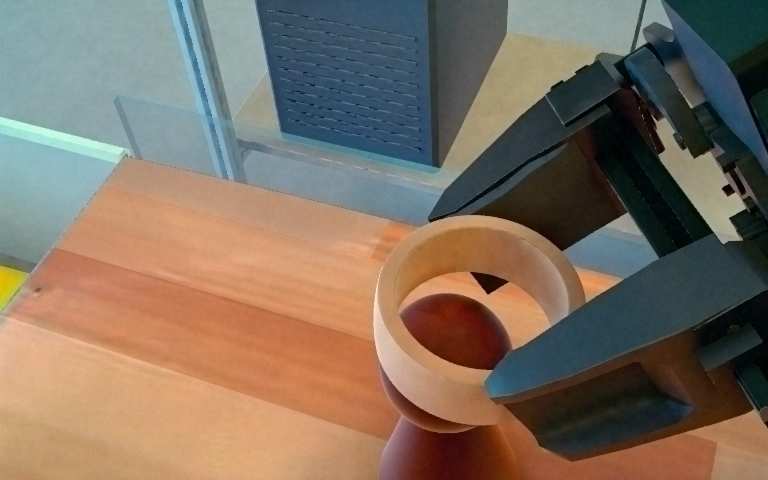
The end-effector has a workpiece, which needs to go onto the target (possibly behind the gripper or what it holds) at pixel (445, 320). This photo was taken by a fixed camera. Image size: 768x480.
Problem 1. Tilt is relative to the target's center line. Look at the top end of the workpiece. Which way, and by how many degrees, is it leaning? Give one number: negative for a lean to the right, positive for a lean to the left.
-6°

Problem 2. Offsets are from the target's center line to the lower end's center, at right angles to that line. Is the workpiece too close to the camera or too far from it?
Too close

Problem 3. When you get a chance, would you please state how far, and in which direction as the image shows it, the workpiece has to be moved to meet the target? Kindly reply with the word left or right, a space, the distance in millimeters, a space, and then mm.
left 5.8 mm
